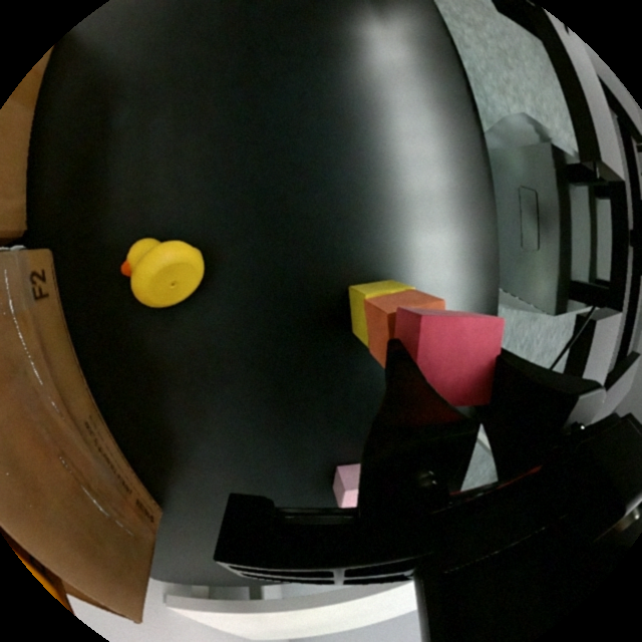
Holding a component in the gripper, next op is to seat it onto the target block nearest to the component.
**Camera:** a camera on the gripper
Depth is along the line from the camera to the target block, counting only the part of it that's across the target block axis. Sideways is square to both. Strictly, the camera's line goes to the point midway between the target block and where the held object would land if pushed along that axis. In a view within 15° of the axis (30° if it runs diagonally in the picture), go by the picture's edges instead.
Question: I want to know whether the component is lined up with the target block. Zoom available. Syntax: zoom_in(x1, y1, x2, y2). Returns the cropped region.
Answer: zoom_in(370, 260, 510, 400)
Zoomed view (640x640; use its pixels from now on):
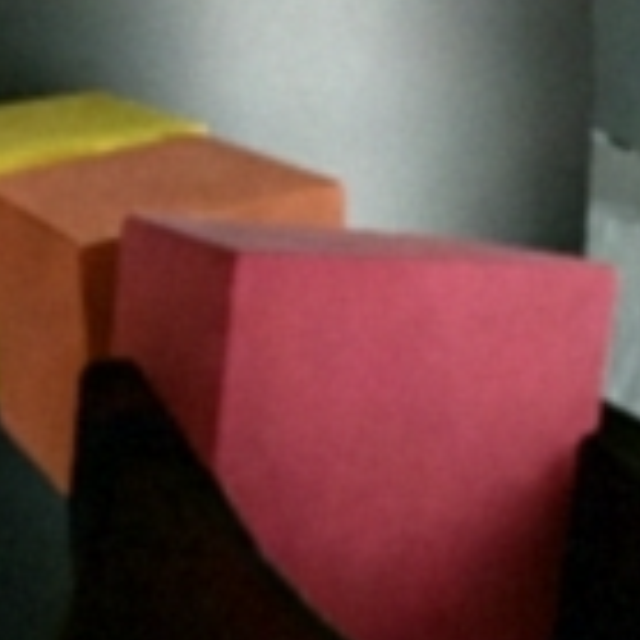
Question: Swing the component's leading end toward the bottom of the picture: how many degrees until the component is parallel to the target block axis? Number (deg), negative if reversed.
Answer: -1
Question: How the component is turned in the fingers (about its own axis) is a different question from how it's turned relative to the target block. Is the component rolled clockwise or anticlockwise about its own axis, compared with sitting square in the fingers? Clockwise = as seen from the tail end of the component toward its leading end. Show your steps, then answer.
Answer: Across its leading end, its midline runs from (245, 538) to (284, 223)
Square in the fingers, that would run from (260, 538) to (268, 222)
So it's rolled about 6° clockwise
Answer: clockwise
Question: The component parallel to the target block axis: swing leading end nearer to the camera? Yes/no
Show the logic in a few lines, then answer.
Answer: If it were straight, the component would be seen about 39° from end-on
It's seen about 25° from end-on
Its tail end leans 39 - 25 = 14° nearer to the camera, so its leading end points further from the camera
Answer: yes
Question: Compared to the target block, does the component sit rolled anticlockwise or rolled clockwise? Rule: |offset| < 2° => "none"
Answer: clockwise
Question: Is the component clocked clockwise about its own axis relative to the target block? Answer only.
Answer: yes
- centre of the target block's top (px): (228, 361)
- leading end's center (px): (267, 385)
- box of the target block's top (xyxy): [73, 178, 352, 540]
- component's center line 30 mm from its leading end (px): (390, 461)
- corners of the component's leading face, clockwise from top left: (120, 211), (431, 234), (389, 538), (87, 536)
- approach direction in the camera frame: [-0.18, -0.27, 0.95]
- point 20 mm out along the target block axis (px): (329, 427)
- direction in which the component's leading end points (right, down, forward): [0.03, -0.13, 0.99]
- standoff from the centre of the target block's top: 7.4 mm
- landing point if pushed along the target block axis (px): (232, 362)
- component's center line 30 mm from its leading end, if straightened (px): (441, 502)
